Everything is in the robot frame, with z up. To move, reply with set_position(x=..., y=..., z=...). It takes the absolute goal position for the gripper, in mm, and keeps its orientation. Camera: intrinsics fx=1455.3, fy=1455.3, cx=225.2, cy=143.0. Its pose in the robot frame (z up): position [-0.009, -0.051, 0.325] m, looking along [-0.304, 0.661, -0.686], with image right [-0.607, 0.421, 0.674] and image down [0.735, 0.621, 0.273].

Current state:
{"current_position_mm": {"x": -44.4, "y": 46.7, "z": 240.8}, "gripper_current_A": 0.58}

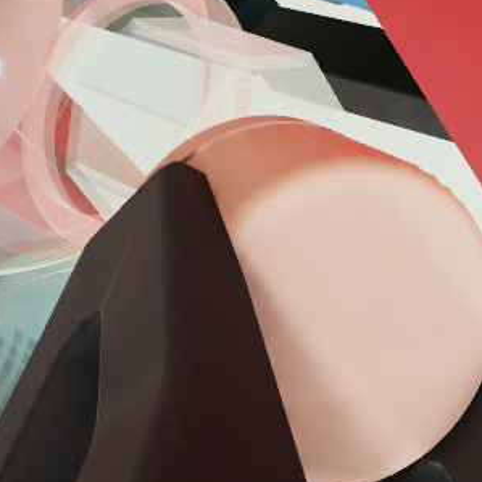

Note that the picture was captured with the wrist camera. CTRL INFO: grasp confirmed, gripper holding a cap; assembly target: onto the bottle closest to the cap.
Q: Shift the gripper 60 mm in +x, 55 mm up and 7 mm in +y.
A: set_position(x=15.6, y=53.7, z=295.8)
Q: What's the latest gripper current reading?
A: 0.58 A
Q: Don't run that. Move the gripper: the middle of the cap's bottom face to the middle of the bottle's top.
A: set_position(x=-54.4, y=46.2, z=232.8)
